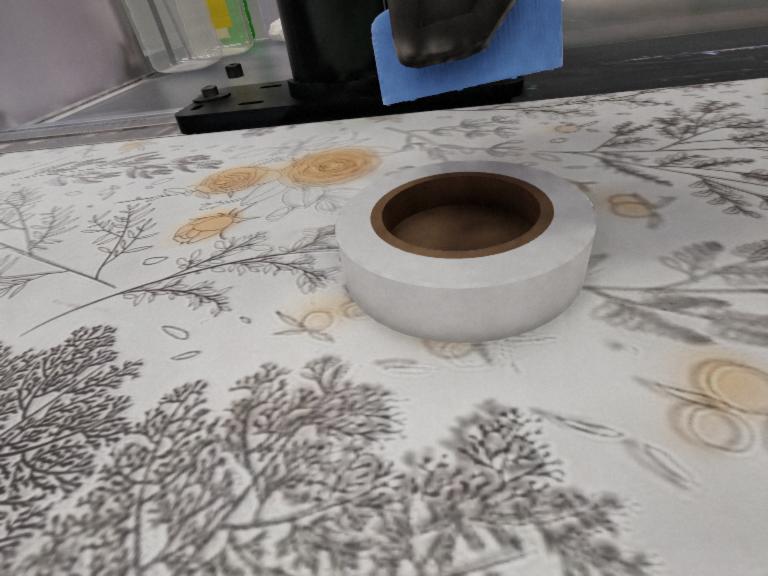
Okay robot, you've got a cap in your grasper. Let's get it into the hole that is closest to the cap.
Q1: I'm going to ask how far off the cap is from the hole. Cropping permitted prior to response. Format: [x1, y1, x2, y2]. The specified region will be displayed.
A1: [320, 20, 620, 320]
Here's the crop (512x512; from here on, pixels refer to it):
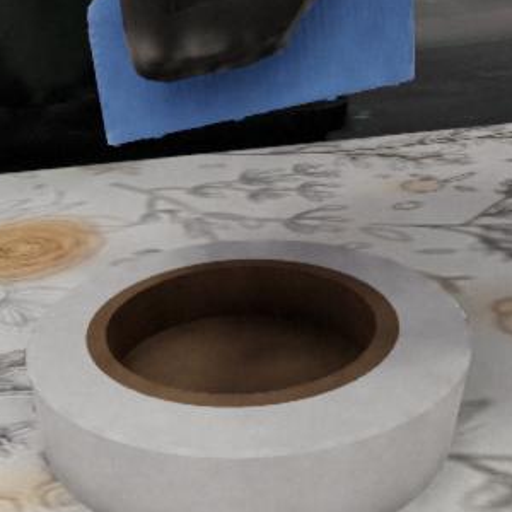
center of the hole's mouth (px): (236, 321)
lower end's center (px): (253, 116)
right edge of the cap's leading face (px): (411, 81)
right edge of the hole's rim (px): (375, 316)
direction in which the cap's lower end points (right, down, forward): [0.20, 0.89, 0.40]
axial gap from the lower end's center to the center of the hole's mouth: 26.0 mm
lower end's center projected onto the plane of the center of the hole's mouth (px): (252, 328)
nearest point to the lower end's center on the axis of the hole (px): (234, 113)

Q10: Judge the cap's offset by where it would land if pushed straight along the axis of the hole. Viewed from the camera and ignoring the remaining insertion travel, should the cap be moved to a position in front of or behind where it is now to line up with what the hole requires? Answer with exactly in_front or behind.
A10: behind

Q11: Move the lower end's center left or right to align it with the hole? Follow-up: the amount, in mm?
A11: left, 2.1 mm

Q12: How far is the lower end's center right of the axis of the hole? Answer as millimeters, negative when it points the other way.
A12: +2.1

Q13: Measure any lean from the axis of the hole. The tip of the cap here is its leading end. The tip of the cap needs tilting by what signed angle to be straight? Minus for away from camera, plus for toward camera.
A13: -13°

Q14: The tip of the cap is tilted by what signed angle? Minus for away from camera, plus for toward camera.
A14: +13°

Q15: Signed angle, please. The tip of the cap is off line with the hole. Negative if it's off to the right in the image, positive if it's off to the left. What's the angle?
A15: -7°

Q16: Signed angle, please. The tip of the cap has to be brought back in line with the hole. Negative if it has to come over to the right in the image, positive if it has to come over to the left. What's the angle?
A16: 7°
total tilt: 14°
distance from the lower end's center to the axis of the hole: 3.0 mm
